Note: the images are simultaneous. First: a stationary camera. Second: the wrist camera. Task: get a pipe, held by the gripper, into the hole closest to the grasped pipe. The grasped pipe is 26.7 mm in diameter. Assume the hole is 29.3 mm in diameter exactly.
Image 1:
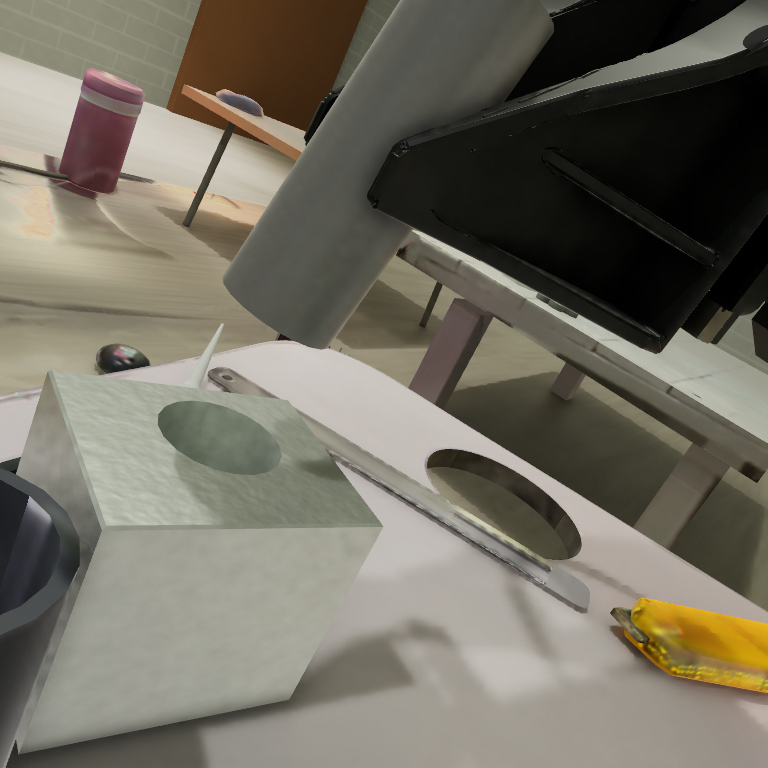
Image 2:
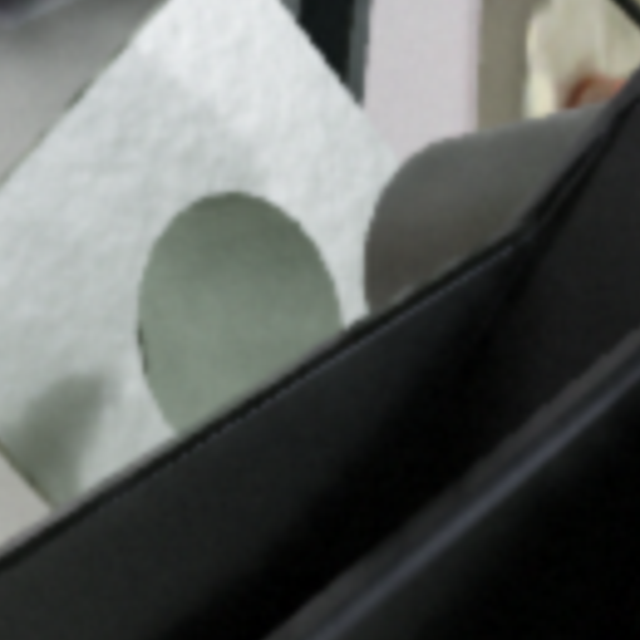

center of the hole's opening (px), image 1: (221, 435)
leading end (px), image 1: (277, 310)
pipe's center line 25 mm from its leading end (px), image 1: (343, 213)
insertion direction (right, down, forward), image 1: [-0.42, 0.84, 0.33]
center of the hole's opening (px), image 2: (247, 328)
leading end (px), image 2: (479, 280)
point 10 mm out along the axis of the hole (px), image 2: (311, 314)
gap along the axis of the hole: 33.2 mm
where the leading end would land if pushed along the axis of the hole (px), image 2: (242, 329)
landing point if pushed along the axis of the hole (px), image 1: (224, 436)
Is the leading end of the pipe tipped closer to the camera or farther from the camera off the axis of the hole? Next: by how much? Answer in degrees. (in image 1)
2.4 deg closer
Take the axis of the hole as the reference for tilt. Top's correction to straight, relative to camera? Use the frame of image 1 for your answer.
2.4° toward the camera.
